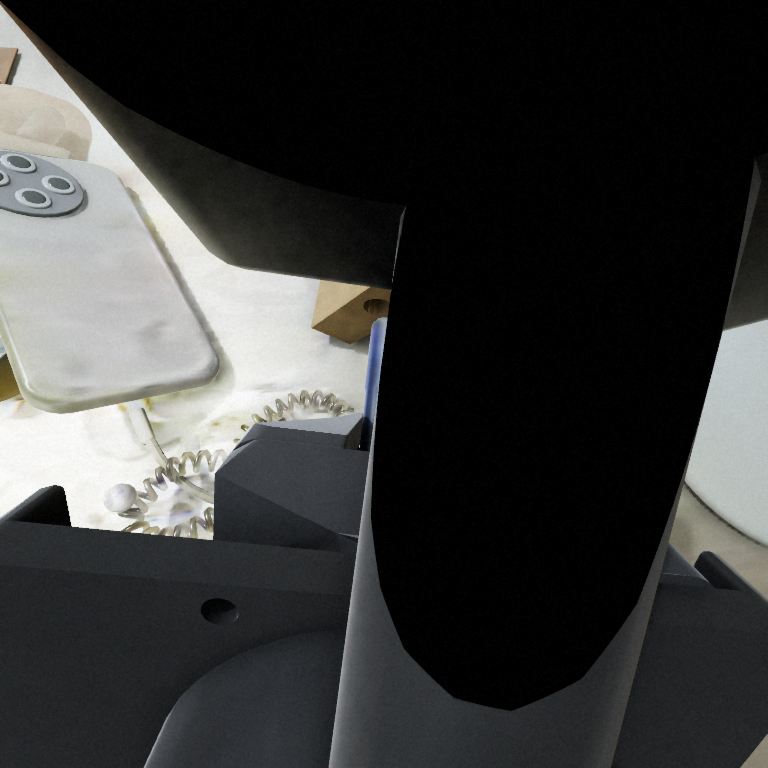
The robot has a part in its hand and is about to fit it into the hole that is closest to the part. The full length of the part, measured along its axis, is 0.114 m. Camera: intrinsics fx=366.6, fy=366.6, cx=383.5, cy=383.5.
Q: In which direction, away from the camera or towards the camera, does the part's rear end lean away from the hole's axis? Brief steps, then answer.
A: Leading end at [386, 323]
10 mm back along its center line: [384, 342]
If it were straight, that would be at [383, 343]
The difference has a component of 1.2 px towards the camera
At about 1.01 px/mm, that's 1.2 / 1.01 = 1.2 mm
Its rear end leans asin(1.2 / 10) = 7° that way, so its leading end points away from the camera
Answer: towards
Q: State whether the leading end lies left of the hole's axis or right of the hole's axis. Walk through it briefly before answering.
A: Leading end at [386, 323], hole at [379, 308]
Gap along the axis ≈ 8.5 mm
Pushed straight in, it lands at [388, 307]
Its miss has a component of 8.6 px right
Scale that way ≈ 2.15 px/mm
Offset = 8.6 / 2.15 = 4.0 mm
Answer: right
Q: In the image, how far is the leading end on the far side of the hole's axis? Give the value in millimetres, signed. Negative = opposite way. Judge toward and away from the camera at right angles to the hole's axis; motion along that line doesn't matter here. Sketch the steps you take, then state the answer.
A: Leading end at [386, 323], hole at [379, 308]
Gap along the axis ≈ 8.5 mm
Pushed straight in, it lands at [388, 307]
Its miss has a component of 1.6 px towards the camera
Scale that way ≈ 1.15 px/mm
Offset = 1.6 / 1.15 = 1.4 mm
Answer: -1.4
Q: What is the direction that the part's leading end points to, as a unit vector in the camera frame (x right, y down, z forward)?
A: [0.08, -0.89, 0.45]
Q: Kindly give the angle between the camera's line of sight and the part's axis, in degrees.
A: 54 degrees
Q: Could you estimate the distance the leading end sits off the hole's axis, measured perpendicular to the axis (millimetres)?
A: 4.2 mm
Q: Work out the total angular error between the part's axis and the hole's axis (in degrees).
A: 7 degrees
